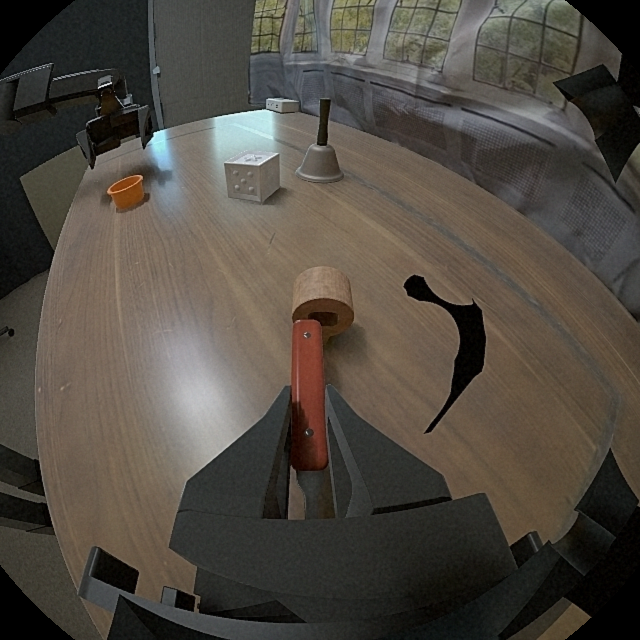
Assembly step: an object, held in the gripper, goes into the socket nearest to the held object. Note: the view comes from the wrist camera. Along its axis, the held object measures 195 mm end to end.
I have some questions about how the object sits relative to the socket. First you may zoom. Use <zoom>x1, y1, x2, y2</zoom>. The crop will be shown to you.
<zoom>220, 270, 360, 410</zoom>
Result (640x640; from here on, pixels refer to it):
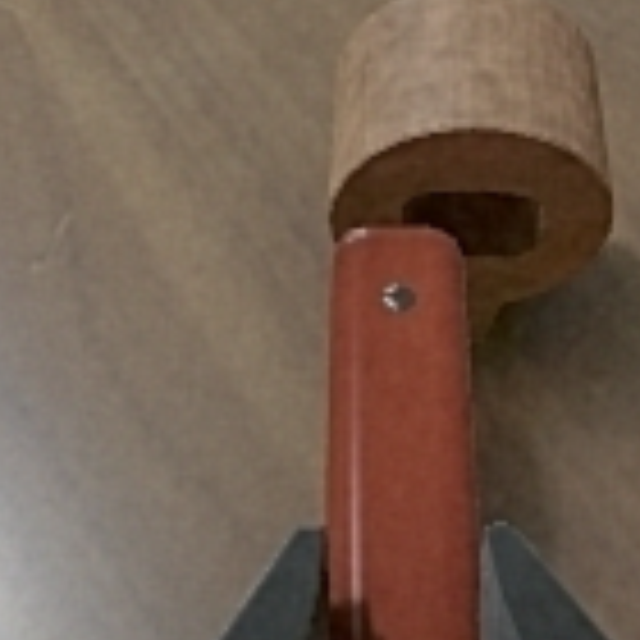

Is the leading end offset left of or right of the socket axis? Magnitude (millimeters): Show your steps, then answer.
Leading end at [397, 242], socket at [471, 224]
Gap along the axis ≈ 6.4 mm
Pushed straight in, it lands at [397, 204]
Its miss has a component of 73.1 px left
Scale that way ≈ 7.29 px/mm
Offset = 73.1 / 7.29 = 10.0 mm
Final answer: left, 10.0 mm

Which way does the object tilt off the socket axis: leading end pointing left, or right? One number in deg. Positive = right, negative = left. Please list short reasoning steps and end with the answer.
Leading end at [397, 242]
30 mm back along its center line: [399, 433]
If it were straight, that would be at [394, 440]
The difference has a component of 5.2 px right
At about 8.44 px/mm, that's 5.2 / 8.44 = 0.6 mm
Its back end leans asin(0.6 / 30) = 1° that way, so its leading end points left
Final answer: -1

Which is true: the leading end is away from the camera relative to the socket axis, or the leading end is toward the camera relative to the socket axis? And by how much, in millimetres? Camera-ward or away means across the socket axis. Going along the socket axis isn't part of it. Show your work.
Leading end at [397, 242], socket at [471, 224]
Gap along the axis ≈ 6.4 mm
Pushed straight in, it lands at [397, 204]
Its miss has a component of 20.7 px toward the camera
Scale that way ≈ 4.61 px/mm
Offset = 20.7 / 4.61 = 4.5 mm
Final answer: toward, 4.5 mm

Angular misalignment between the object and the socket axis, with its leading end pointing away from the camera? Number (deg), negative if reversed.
+3

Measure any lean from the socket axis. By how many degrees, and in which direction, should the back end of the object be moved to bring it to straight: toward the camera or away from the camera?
3°, away from the camera

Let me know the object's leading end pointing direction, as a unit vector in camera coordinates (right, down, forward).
[-0.04, -0.75, 0.67]
